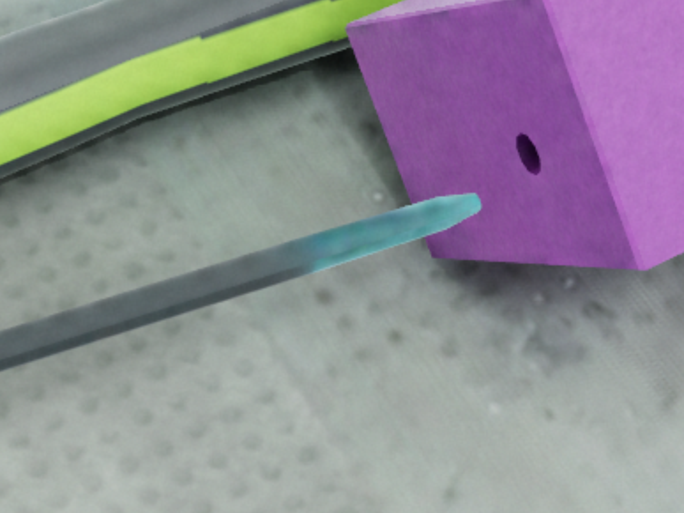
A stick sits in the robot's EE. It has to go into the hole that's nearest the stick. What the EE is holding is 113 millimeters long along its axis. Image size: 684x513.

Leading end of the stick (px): (476, 202)
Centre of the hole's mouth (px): (528, 154)
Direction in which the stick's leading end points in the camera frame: [0.87, -0.32, 0.38]
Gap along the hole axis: 10.0 mm
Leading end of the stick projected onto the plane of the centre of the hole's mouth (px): (556, 166)

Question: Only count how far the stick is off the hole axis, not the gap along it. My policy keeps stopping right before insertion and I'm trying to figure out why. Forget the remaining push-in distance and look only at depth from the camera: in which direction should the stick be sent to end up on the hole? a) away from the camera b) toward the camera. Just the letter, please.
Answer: a

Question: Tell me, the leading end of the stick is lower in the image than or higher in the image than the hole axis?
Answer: Lower

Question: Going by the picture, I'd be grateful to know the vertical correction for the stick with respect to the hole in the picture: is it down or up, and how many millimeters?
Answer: Up, 2.4 mm

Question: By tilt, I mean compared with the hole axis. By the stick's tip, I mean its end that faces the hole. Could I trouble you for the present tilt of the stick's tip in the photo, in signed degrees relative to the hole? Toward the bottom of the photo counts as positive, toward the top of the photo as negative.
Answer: +6.2°

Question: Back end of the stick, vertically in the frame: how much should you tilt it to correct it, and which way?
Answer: 6.2°, down

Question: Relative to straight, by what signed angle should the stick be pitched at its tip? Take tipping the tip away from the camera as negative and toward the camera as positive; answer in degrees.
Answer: +1.8°

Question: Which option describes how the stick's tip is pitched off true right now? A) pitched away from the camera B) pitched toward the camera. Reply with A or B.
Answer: A
